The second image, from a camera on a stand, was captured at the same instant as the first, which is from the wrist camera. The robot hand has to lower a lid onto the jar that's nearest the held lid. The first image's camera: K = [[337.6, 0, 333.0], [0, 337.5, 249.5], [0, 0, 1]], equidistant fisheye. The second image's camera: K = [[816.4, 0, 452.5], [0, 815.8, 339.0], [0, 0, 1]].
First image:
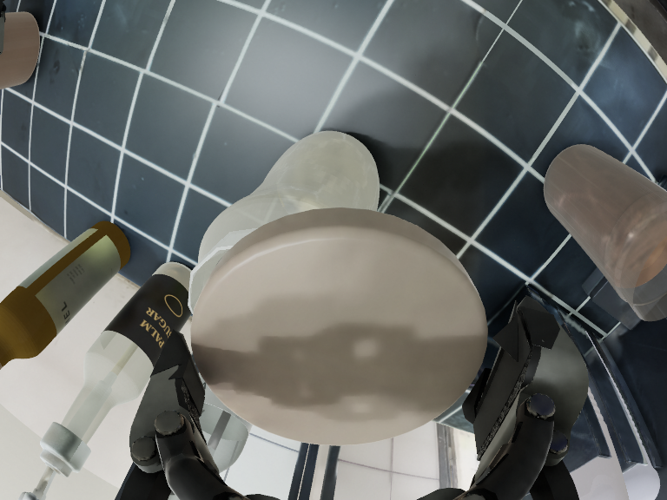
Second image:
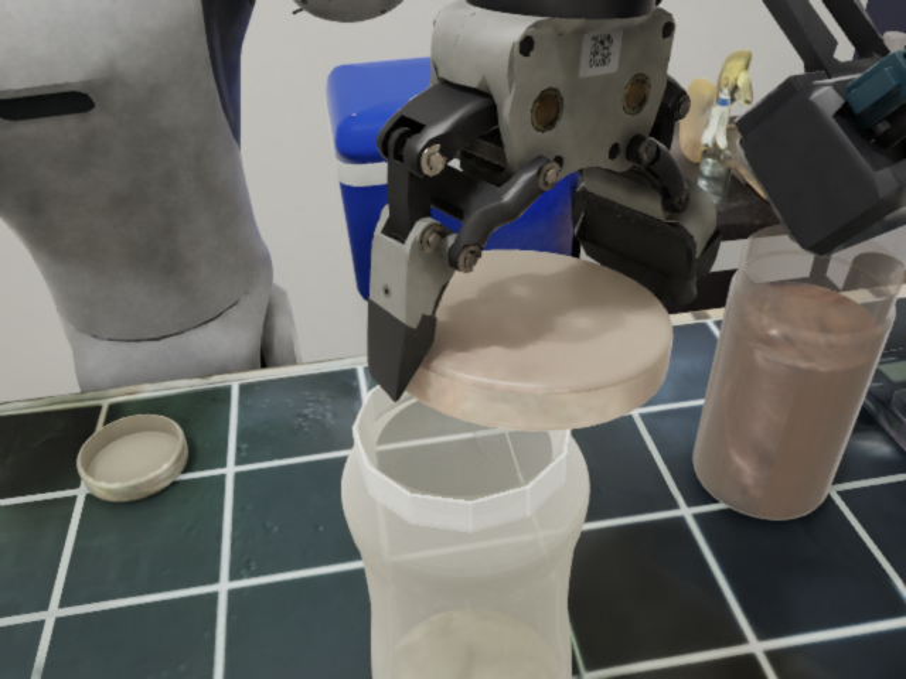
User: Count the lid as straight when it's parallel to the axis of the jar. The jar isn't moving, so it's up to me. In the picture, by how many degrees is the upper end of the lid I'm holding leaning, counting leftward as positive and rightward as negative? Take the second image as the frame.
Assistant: -3°

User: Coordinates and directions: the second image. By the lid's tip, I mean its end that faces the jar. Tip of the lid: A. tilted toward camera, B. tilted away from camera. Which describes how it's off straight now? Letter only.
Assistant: A

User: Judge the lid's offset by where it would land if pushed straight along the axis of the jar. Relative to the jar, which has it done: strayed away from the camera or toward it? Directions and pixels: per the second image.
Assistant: away

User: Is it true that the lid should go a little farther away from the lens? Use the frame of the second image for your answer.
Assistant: No

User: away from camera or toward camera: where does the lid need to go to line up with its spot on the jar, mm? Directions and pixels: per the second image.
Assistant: toward camera, 26.1 mm

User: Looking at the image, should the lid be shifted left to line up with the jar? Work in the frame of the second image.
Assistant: Yes
